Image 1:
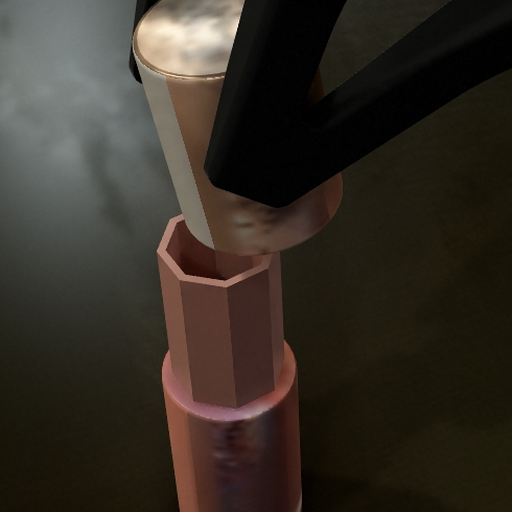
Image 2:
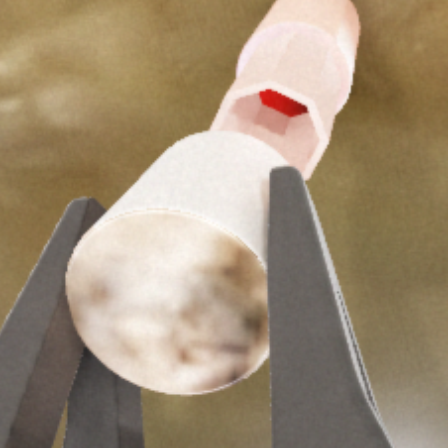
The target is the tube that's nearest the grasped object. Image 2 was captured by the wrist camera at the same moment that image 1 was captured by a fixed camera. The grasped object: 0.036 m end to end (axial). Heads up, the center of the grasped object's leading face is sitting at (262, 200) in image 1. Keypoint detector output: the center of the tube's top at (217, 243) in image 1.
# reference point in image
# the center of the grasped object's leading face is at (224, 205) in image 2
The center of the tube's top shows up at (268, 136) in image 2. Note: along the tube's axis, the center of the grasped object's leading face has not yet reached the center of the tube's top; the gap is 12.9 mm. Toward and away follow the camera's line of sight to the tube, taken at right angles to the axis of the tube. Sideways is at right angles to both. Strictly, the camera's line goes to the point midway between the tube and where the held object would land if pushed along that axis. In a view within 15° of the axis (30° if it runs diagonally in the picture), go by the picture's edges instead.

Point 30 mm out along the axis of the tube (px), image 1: (205, 106)
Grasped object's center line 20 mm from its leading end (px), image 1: (238, 105)
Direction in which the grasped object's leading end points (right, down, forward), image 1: [0.26, 0.72, 0.65]
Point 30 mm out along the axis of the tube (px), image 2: (231, 221)
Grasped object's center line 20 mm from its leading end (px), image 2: (197, 255)
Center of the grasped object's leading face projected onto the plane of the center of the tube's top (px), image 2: (240, 172)
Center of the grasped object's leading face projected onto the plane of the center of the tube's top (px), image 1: (265, 256)
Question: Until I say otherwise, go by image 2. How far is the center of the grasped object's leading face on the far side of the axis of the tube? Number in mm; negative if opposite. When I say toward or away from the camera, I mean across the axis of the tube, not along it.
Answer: 8.7
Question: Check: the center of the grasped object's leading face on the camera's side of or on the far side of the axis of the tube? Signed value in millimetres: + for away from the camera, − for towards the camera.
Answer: 8.7
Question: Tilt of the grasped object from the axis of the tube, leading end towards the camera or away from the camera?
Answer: Away
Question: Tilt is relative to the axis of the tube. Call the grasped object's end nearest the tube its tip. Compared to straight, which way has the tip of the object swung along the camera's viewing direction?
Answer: Away from the camera
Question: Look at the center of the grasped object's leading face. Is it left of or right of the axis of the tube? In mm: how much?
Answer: 2.0 mm left
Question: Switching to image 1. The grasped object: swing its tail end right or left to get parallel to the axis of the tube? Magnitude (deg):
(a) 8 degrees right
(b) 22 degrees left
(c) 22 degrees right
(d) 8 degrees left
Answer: a
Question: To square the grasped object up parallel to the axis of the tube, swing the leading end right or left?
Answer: Left
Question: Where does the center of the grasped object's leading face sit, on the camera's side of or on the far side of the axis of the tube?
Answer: Camera's side
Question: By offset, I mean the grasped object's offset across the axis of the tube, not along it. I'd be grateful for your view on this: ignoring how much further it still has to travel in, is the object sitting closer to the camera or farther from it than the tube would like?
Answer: closer
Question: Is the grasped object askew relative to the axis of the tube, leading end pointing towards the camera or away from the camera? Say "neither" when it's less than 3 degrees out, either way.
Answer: neither
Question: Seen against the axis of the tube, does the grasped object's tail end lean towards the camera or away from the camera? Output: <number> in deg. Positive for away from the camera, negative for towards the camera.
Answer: 1
